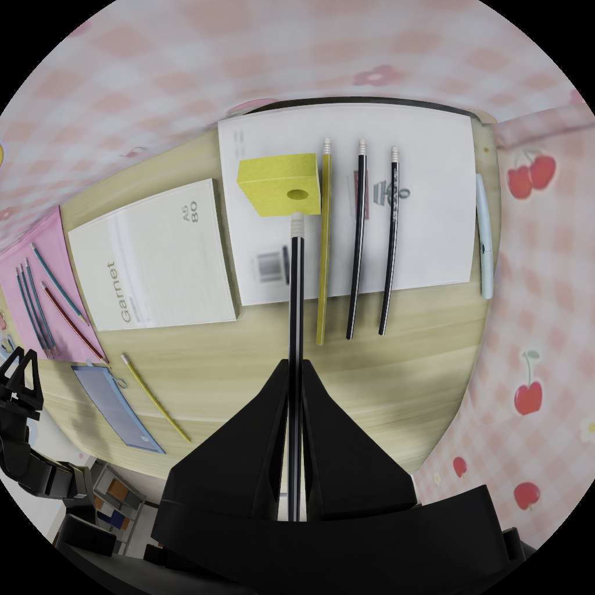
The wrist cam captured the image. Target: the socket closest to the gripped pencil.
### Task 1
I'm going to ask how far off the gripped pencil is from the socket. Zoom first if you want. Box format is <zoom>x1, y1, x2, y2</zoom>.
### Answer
<zoom>250, 170, 360, 280</zoom>
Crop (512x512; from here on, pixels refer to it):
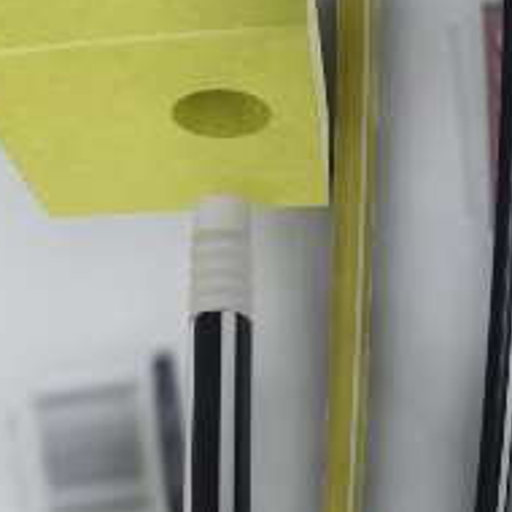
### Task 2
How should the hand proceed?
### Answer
Swing the gripped pencil's tail end 4.2° away from the camera, pivoting on its leading end. Then push it straight in.
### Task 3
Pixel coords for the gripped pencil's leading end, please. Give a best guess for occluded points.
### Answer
(222, 204)
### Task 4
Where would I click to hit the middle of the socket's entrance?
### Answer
(221, 114)
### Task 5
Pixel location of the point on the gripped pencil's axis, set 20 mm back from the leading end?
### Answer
(220, 363)
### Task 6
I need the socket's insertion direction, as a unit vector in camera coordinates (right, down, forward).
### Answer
[0.02, -1.00, 0.09]
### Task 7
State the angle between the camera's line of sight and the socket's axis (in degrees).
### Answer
60.2°
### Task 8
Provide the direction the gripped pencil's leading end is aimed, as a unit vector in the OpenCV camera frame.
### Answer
[0.01, -0.99, 0.17]
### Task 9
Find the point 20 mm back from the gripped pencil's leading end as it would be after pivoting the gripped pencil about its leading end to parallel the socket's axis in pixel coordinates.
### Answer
(219, 367)
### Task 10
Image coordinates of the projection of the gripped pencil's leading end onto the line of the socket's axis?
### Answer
(219, 203)
